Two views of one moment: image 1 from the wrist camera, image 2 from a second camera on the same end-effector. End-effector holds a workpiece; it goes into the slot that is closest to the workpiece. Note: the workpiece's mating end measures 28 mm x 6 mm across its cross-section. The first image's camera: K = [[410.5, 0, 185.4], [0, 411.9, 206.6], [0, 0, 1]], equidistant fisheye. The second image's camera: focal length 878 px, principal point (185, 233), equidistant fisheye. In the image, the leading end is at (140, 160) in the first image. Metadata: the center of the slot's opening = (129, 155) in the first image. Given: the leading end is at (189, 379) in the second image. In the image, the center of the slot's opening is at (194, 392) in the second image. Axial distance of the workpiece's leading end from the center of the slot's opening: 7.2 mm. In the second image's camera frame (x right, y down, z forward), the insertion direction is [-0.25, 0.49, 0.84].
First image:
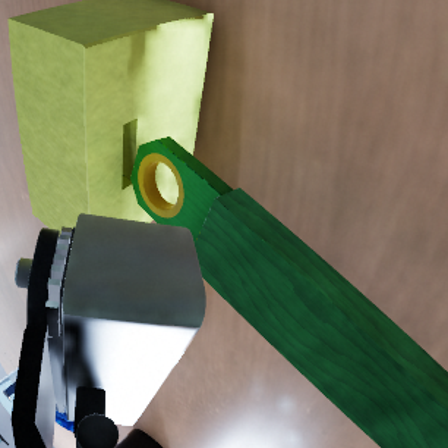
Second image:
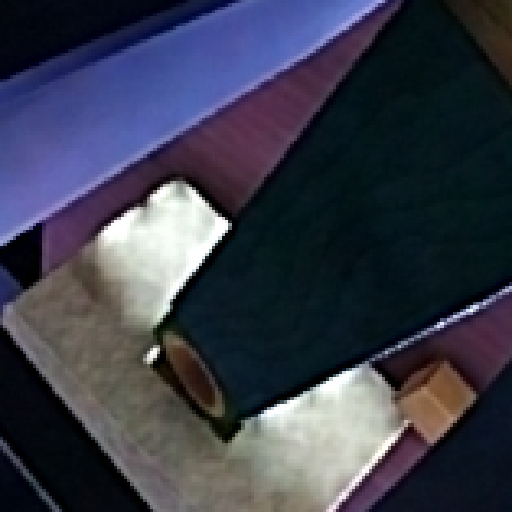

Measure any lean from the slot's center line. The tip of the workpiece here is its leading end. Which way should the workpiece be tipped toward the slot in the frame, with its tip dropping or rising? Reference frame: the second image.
dropping
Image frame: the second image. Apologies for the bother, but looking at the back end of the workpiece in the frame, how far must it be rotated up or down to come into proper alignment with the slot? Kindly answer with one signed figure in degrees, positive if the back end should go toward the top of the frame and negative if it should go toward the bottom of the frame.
+10.0°
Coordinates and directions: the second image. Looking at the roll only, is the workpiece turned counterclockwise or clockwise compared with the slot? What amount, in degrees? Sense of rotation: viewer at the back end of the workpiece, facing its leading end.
Clockwise, 8.0°
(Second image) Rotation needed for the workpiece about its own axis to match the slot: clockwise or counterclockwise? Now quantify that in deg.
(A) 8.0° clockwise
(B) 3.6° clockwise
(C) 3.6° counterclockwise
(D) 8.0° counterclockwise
D
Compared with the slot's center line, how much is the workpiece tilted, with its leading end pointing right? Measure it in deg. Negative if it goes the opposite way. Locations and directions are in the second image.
0.9
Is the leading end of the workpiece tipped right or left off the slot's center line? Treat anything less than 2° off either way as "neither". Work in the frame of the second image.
neither
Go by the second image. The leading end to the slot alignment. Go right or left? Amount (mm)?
Right, 3.1 mm
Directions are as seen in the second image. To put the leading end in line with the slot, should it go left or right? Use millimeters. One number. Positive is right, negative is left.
3.1
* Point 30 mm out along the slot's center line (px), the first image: (193, 193)
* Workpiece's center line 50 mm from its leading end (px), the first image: (244, 255)
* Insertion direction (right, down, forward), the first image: [-0.78, -0.48, 0.41]
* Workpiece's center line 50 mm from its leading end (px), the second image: (252, 329)
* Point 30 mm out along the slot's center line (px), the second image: (229, 345)
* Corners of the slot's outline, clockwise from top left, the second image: (143, 358), (163, 342), (244, 426), (226, 444)
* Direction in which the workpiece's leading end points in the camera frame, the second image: [-0.23, 0.34, 0.91]
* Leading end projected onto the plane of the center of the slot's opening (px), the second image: (182, 389)
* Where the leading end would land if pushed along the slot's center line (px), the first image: (126, 151)
